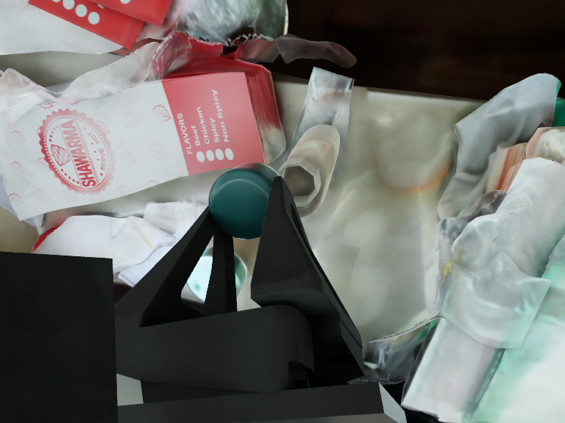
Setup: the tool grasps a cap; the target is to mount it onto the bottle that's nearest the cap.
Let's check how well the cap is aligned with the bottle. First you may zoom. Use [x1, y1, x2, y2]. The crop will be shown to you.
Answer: [180, 80, 360, 260]
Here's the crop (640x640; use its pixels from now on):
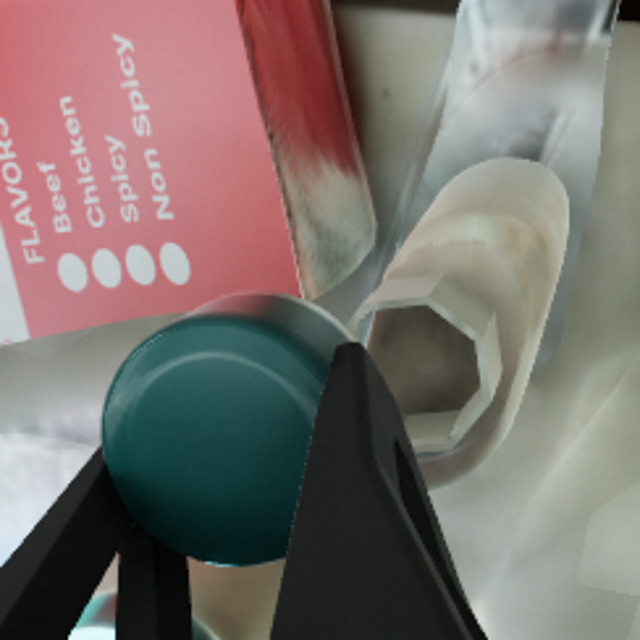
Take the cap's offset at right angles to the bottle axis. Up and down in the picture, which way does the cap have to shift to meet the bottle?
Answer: Down
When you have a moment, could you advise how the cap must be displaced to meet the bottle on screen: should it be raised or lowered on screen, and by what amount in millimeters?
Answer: Lowered, 3 mm
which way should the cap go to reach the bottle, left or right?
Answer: right
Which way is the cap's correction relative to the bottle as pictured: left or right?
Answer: Right
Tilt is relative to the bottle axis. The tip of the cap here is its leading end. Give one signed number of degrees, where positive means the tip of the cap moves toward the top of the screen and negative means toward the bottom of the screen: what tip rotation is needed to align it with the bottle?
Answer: 3
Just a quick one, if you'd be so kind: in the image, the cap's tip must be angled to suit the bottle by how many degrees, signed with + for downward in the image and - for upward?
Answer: -3°
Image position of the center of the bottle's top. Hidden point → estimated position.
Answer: [407, 378]
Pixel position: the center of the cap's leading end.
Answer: [265, 406]
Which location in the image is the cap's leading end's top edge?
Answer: [263, 289]
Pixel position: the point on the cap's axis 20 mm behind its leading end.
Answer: [225, 445]
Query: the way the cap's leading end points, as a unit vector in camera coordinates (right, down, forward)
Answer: [0.19, -0.31, 0.93]
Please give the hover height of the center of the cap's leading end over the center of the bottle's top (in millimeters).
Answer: 30 mm
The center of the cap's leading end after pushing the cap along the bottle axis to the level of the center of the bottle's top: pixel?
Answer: [316, 353]
